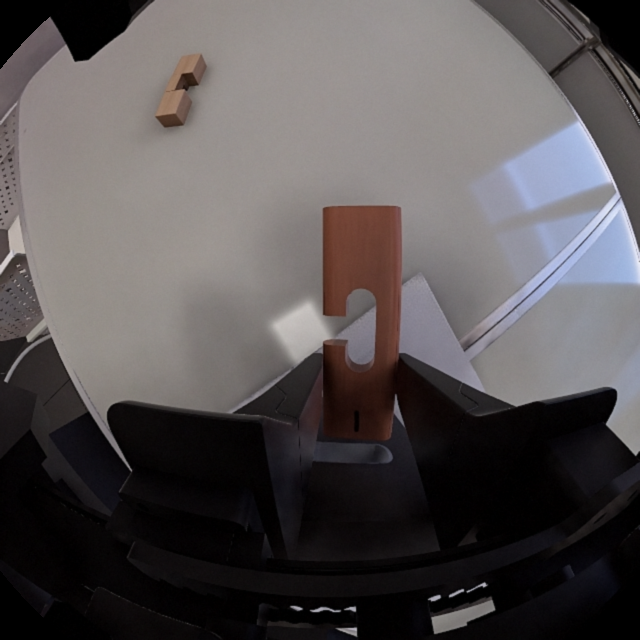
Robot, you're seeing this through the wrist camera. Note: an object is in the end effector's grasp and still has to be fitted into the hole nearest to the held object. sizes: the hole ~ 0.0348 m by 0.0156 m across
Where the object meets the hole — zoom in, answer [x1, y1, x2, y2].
[150, 180, 500, 530]
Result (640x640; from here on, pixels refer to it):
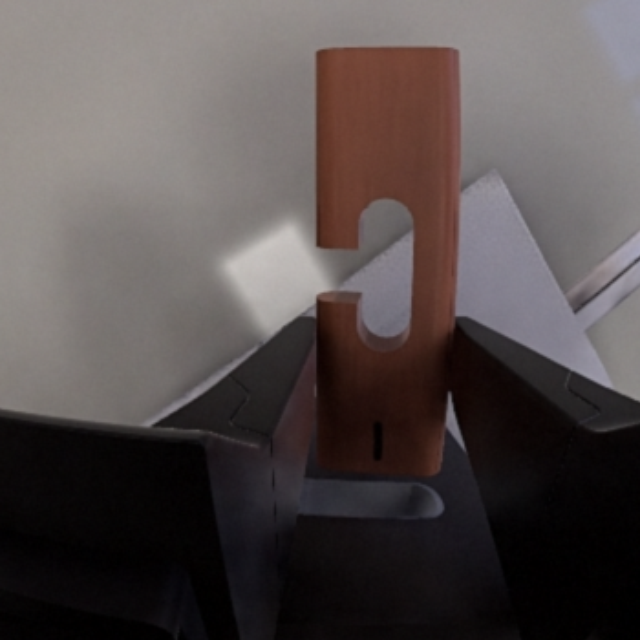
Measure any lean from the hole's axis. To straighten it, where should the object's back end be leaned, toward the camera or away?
It should be leaned away from the camera.
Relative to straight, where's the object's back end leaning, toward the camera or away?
It's leaning toward the camera.
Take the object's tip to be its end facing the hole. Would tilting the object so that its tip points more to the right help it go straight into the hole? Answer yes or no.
no
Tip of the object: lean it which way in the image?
Left
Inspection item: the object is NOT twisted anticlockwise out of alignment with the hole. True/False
True
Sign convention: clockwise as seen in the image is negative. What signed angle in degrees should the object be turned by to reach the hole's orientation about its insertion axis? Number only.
14
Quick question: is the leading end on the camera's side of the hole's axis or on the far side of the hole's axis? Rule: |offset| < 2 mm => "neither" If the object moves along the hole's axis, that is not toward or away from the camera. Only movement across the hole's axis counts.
far side
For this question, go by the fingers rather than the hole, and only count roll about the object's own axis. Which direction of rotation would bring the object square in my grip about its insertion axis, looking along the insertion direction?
Counterclockwise
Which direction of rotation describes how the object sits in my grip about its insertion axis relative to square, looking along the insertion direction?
Clockwise
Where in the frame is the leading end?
(378, 462)
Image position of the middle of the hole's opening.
(363, 498)
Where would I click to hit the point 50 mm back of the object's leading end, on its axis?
(387, 246)
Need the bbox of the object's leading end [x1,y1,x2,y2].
[315, 449, 440, 476]
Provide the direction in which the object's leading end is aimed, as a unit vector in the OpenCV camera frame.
[0.00, 0.99, 0.16]
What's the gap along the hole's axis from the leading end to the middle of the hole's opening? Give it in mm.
9 mm
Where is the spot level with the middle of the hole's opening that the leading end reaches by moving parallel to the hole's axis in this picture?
(372, 494)
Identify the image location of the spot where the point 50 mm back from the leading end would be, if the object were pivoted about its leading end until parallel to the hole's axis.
(409, 245)
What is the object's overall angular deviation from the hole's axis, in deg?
8°
